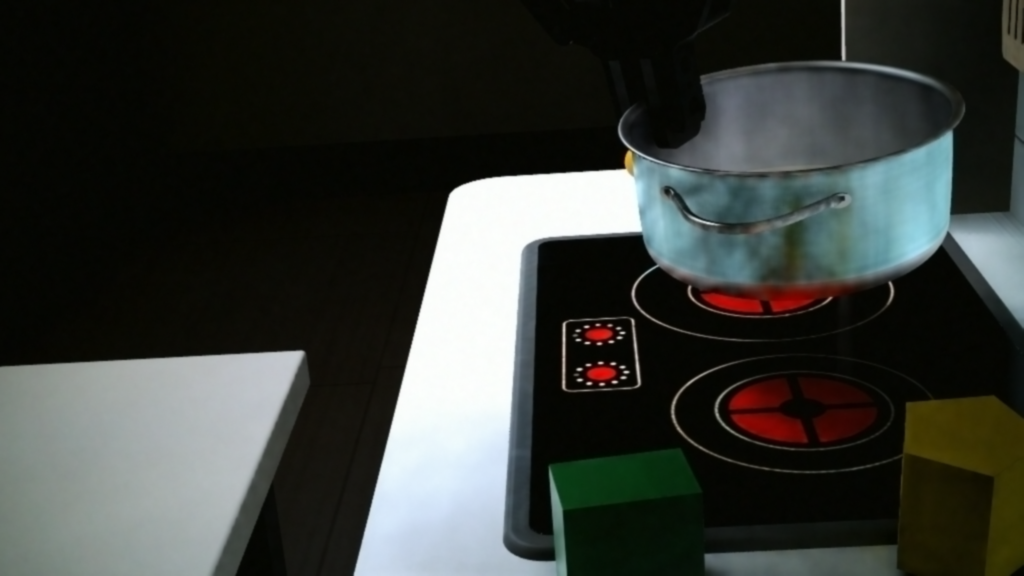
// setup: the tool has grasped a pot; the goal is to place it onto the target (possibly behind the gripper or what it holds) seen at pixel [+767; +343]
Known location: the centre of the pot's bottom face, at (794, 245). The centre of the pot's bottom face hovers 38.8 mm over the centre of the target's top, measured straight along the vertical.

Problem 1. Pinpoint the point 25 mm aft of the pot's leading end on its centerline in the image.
(790, 183)
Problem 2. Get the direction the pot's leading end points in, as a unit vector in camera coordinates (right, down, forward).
[0.13, 0.90, 0.42]
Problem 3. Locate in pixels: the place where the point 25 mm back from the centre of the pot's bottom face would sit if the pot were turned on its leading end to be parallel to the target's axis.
(794, 182)
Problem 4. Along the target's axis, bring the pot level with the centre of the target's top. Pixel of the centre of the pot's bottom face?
(794, 340)
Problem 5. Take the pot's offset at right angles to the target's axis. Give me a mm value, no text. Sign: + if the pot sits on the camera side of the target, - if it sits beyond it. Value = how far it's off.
-2.4
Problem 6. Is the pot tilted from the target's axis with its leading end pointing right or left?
right
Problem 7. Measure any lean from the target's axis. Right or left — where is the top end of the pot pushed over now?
It is pushed over to the left.
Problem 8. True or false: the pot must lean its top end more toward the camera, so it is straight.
False
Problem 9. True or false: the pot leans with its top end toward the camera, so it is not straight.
True
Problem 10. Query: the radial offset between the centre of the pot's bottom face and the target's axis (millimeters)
10.3
